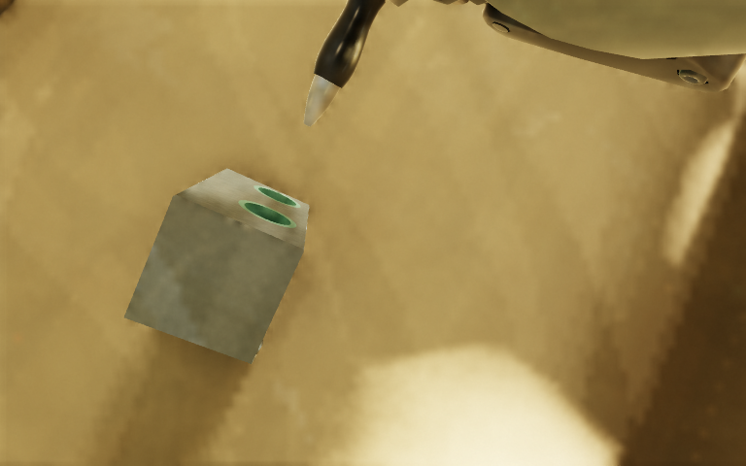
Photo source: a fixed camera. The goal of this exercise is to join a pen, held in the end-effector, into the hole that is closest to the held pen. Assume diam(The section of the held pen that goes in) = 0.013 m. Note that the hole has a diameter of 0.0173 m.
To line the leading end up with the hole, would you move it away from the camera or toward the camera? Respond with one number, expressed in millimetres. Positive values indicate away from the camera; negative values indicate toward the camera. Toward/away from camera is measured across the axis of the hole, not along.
-6.5
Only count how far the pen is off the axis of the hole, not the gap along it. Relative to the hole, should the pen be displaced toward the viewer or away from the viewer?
Toward the viewer
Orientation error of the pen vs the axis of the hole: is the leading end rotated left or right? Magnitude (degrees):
1 degree left
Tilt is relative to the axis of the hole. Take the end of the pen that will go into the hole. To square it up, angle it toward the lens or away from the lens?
Toward the lens
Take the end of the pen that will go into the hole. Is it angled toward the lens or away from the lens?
Away from the lens
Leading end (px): [306, 126]
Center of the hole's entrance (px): [268, 213]
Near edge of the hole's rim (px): [265, 219]
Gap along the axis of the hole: 33.1 mm
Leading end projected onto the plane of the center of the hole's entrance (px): [269, 210]
